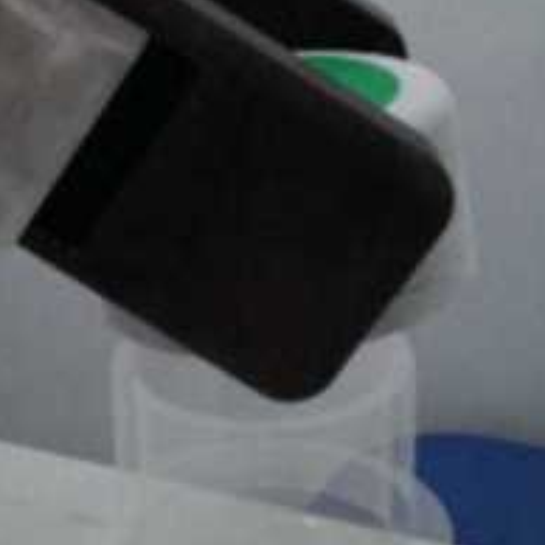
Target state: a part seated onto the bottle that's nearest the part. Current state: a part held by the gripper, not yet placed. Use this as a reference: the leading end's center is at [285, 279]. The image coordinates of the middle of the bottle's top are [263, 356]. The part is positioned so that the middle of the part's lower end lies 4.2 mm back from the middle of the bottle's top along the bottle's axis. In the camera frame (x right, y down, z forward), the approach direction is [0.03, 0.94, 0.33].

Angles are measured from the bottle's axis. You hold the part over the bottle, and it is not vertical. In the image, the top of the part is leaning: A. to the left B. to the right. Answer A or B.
A
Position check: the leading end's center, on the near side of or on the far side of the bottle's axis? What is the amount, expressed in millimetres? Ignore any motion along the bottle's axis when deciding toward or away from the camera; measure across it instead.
6 mm to the far side
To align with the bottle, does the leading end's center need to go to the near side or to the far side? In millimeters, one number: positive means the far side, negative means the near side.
-6
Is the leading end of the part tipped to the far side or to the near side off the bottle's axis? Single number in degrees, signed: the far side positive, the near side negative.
-2
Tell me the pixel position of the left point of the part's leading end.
[98, 299]
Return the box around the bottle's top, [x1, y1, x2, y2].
[110, 291, 414, 430]
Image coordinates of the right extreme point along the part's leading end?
[474, 260]
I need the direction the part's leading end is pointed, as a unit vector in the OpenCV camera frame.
[0.12, 0.95, 0.29]
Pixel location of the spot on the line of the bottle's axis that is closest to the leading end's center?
[262, 311]
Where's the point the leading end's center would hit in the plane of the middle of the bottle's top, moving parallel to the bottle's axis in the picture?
[286, 323]
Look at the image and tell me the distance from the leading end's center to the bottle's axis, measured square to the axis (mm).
7
